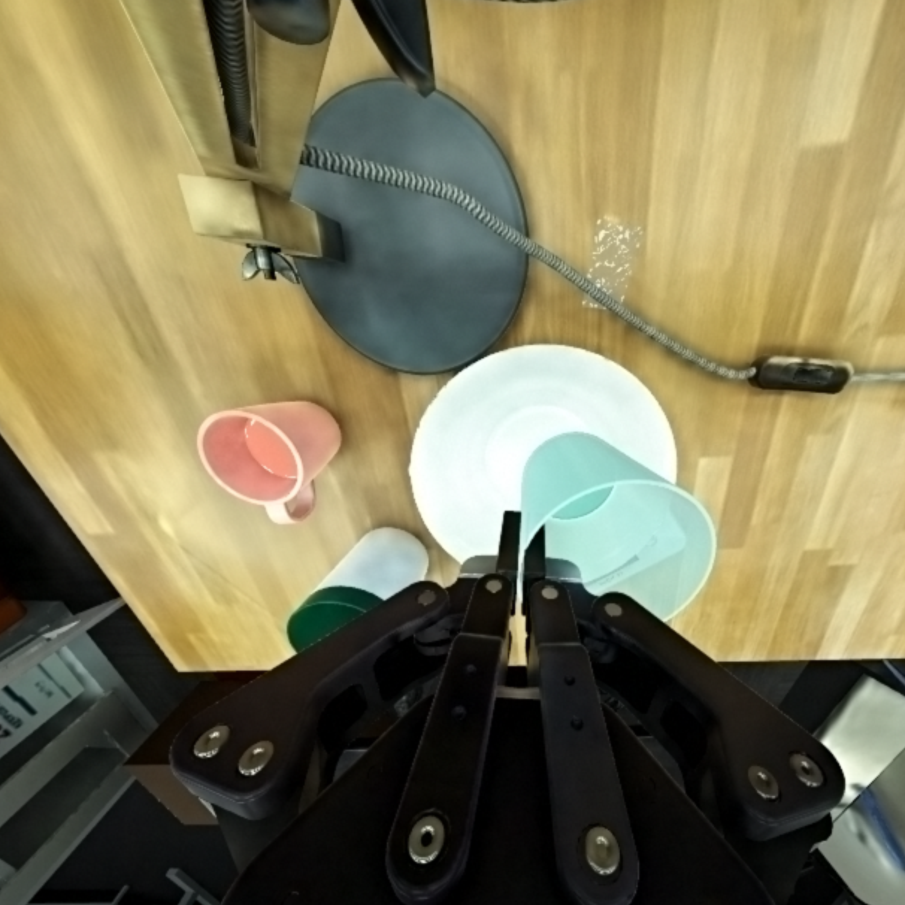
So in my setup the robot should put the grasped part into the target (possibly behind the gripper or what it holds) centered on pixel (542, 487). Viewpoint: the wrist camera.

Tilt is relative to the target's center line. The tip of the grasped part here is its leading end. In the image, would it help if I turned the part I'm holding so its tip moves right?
Yes
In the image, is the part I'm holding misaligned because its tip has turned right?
No
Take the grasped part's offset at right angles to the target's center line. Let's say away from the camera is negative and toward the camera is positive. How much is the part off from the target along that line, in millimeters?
+5.8 mm
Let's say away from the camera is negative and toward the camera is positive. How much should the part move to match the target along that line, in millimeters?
-5.8 mm
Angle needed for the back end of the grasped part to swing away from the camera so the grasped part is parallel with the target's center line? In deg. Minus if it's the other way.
-3
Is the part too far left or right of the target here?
right
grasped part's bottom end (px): (570, 478)
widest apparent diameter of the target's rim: 257 px
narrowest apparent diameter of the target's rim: 234 px
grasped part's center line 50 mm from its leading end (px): (594, 525)
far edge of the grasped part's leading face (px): (573, 519)
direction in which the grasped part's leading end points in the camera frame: [-0.12, -0.47, 0.88]
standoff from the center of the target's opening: 4.5 mm
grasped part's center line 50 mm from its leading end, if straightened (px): (579, 522)
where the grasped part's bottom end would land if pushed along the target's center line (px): (569, 475)
